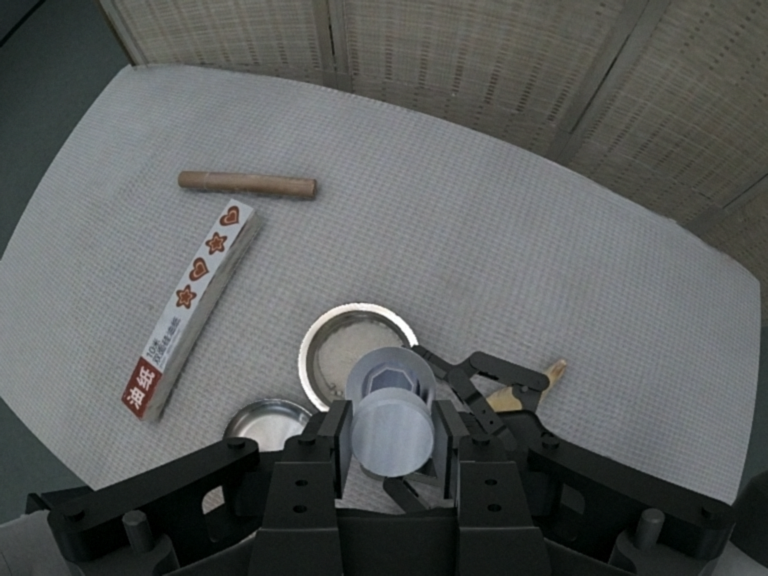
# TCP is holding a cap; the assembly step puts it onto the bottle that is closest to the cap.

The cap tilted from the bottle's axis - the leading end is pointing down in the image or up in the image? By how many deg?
Up, 18°

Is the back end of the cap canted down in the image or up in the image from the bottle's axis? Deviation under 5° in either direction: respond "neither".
Down

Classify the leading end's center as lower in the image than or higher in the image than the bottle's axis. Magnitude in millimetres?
Lower, 15.3 mm

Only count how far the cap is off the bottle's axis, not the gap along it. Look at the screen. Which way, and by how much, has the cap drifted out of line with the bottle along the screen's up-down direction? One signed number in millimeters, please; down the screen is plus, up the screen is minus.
+15.3 mm

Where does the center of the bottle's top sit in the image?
(391, 389)

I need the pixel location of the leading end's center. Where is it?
(392, 424)

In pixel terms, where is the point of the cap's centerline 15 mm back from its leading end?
(392, 439)

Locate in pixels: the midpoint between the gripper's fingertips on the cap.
(392, 430)

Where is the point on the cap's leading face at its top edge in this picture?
(392, 387)

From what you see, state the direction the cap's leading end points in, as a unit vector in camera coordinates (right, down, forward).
[0.02, -0.02, 1.00]

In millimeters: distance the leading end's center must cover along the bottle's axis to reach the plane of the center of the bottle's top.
Can't tell exactly from nearly end-on: roughly 23 to 43 mm. A side view would settle it.

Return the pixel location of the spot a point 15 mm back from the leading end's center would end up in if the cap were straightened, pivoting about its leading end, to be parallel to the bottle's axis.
(392, 427)
